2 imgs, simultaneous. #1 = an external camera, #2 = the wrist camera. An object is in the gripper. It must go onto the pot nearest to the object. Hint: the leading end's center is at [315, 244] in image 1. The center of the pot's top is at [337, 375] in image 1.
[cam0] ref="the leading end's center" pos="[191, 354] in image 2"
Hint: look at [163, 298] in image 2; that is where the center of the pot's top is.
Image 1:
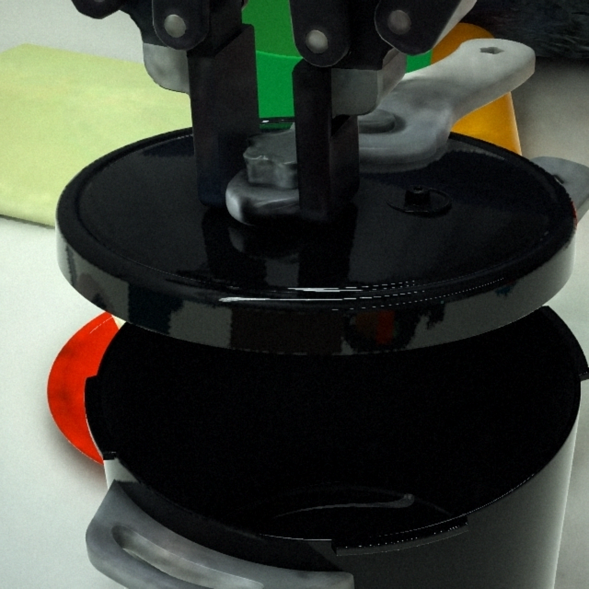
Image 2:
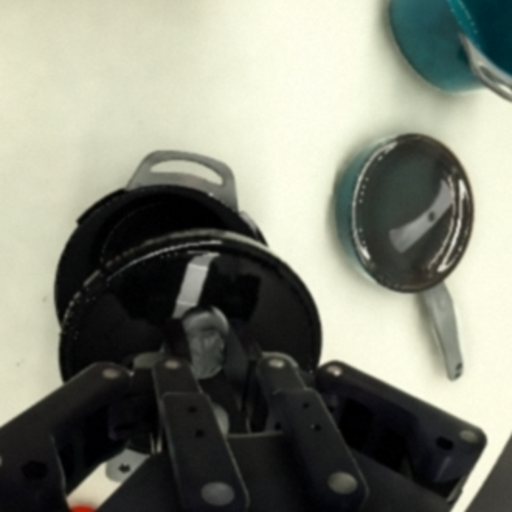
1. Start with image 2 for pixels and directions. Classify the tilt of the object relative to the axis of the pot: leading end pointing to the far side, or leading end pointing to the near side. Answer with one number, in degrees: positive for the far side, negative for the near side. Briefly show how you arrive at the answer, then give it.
Leading end at [191, 354]
10 mm back along its center line: [193, 366]
If it were straight, that would be at [193, 362]
The difference has a component of 3.6 px to the far side
At about 2.0 px/mm, that's 3.6 / 2.0 = 1.8 mm
Its rear end leans asin(1.8 / 10) = 10° that way, so its leading end points to the near side
Answer: -10

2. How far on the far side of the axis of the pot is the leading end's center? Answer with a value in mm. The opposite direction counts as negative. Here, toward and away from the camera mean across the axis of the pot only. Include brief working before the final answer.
Image 2: leading end at [191, 354], pot at [163, 298]
Image 1: leading end at [315, 244], pot at [337, 375]
Let g be the gap along the axis, d the offset away from image 2's camera, and s the offset to the right in image 2
s ≈ 10.2 mm
In image 2 it looks 27.0 mm out along the axis: 0.26 g + 0.96 d - 0.09 s = 27.0
In image 1 it looks 31.5 mm out along the axis: 0.8 g + 0.59 d + 0.14 s = 31.5
Solving: g = 20.2 mm, d = 23.6 mm
Answer: 23.6

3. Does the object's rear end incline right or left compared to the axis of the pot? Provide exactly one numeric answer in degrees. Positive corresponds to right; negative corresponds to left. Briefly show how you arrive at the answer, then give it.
Leading end at [191, 354]
10 mm back along its center line: [193, 366]
If it were straight, that would be at [193, 362]
The difference has a component of 0.2 px right
At about 2.22 px/mm, that's 0.2 / 2.22 = 0.1 mm
Its rear end leans asin(0.1 / 10) = 1° that way, so its leading end points left
Answer: 1
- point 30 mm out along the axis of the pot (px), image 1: [335, 268]
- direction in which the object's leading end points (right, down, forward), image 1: [-0.01, 0.91, 0.41]
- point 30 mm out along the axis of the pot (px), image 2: [164, 316]
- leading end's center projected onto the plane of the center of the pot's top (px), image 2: [188, 339]
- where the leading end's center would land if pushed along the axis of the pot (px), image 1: [317, 313]
